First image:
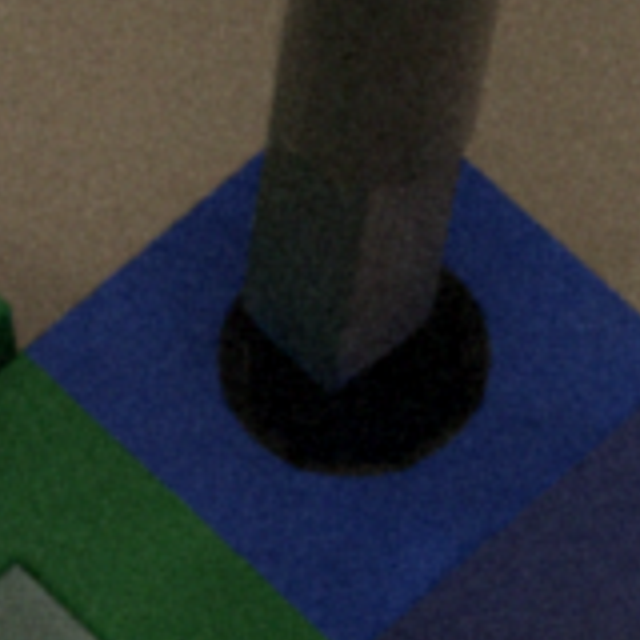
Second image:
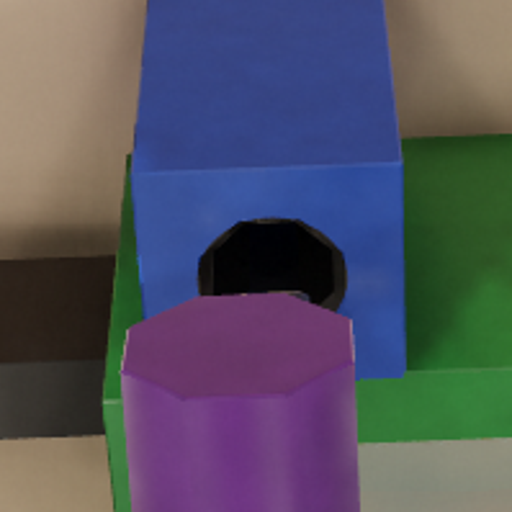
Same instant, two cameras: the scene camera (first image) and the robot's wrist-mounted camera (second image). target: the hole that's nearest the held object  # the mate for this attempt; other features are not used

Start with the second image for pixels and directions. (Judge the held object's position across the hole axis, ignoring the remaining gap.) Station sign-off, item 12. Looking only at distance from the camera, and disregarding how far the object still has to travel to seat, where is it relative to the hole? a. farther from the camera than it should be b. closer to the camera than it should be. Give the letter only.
a
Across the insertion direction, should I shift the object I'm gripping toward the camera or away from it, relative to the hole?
I should shift it toward the camera.
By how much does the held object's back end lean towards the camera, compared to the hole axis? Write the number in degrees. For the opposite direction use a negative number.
10.7
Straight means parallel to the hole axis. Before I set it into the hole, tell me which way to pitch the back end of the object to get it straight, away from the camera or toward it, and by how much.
Away from the camera by 10.7°
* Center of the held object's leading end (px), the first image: (331, 335)
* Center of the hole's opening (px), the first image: (354, 355)
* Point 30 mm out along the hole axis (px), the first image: (341, 96)
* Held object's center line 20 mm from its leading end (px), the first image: (368, 123)
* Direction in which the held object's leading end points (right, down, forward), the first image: [-0.10, 0.57, 0.81]
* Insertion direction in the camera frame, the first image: [0.03, 0.46, 0.89]
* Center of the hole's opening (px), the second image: (272, 280)
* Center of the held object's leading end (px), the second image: (272, 317)
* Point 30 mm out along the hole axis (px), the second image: (274, 466)
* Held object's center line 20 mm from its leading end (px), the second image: (270, 409)
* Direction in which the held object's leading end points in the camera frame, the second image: [0.00, -0.34, 0.94]
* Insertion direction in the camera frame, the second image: [-0.02, -0.51, 0.86]
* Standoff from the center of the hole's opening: 4 mm
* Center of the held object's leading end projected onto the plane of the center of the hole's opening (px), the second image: (272, 292)
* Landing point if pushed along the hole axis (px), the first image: (333, 371)
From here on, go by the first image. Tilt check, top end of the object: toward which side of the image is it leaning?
Right
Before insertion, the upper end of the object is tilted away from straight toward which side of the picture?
Right
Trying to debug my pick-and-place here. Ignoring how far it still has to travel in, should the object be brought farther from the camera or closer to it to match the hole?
Farther
